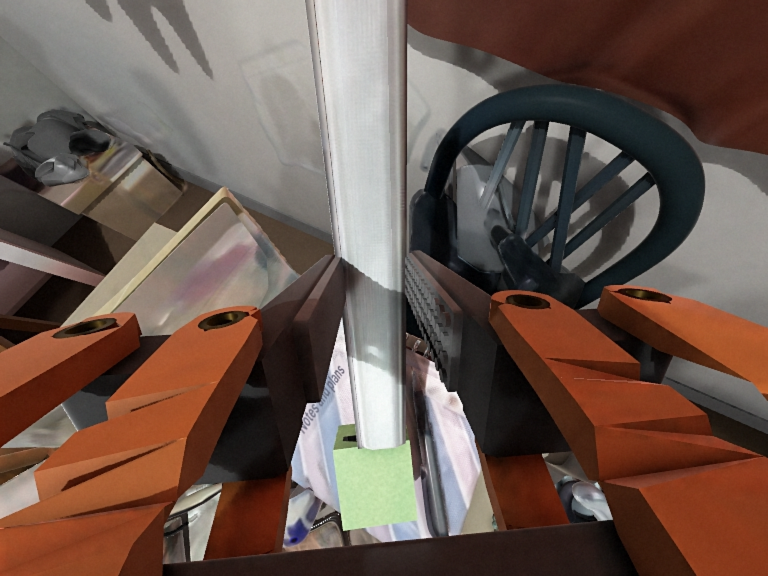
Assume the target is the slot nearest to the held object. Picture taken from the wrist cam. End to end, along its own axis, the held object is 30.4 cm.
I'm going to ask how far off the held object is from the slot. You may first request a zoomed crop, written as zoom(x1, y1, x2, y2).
zoom(250, 270, 480, 500)
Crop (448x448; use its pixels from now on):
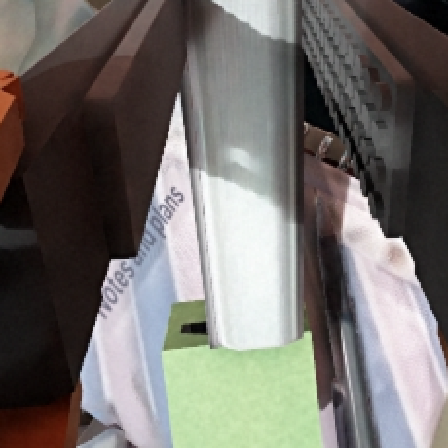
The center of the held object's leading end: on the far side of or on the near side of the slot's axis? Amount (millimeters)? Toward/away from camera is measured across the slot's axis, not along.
14.9 mm to the near side
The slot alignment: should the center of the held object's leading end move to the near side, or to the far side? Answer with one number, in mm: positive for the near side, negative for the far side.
-14.9
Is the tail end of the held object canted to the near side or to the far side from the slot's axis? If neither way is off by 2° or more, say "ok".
Near side
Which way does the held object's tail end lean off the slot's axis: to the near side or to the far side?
Near side
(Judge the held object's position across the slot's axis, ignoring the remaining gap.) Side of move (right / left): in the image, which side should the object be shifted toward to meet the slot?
Left
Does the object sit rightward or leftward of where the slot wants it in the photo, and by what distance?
Rightward, 6.5 mm
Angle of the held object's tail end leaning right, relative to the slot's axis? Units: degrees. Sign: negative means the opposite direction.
2
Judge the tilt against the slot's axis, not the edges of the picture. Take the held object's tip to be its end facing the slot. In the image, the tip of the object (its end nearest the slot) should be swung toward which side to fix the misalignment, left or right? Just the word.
right
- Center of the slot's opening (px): (235, 324)
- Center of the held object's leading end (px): (257, 343)
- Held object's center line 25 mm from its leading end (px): (254, 290)
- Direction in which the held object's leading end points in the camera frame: [0.03, 0.92, 0.40]
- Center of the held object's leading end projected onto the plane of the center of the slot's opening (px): (258, 352)
